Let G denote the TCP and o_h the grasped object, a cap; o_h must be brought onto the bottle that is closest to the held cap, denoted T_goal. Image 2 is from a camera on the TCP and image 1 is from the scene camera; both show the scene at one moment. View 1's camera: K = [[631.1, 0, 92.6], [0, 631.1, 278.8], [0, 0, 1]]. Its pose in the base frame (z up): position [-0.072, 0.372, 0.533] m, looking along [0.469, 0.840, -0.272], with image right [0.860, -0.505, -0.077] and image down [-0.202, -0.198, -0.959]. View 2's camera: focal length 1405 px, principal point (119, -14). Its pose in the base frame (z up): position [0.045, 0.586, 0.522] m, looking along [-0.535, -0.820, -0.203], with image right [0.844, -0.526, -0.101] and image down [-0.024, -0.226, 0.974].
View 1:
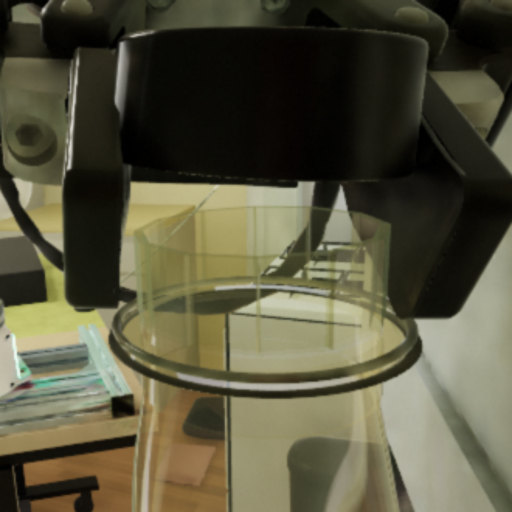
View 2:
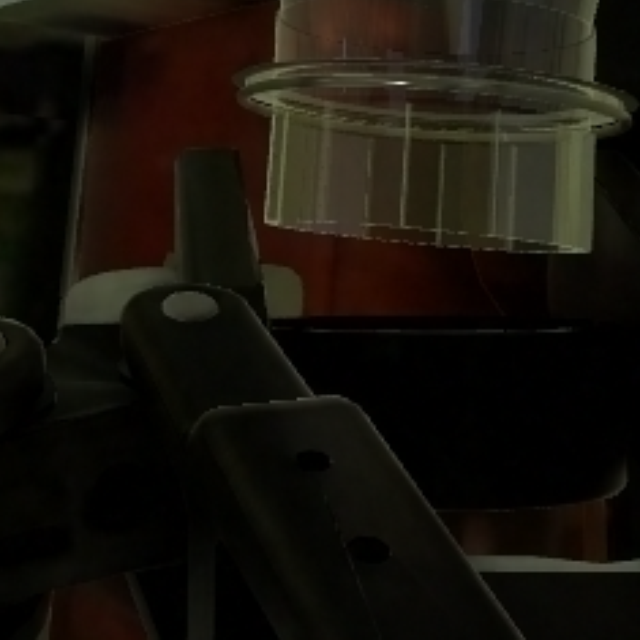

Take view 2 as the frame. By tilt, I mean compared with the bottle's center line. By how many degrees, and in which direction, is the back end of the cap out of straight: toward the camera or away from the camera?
2°, away from the camera

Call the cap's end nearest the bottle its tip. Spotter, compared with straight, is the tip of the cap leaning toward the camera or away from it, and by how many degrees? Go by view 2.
Toward the camera, 2°

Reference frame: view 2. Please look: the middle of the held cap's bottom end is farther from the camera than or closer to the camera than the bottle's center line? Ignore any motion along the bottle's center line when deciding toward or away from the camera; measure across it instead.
closer

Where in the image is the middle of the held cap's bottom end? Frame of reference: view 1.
(252, 162)

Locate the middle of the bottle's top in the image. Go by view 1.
(255, 227)

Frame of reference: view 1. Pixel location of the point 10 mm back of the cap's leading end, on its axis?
(259, 87)

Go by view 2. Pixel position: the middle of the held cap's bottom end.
(420, 321)

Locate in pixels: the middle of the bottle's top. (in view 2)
(420, 237)

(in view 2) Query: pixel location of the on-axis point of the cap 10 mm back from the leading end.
(424, 419)

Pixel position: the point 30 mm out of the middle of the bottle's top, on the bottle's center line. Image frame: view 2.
(404, 527)

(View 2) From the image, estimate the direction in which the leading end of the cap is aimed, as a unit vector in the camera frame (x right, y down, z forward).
[0.00, -0.98, 0.19]

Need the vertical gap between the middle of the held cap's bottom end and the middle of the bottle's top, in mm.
9

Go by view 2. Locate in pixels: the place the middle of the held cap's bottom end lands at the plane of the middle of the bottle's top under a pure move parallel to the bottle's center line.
(425, 236)

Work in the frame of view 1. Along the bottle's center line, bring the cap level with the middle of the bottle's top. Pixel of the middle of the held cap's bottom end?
(253, 224)
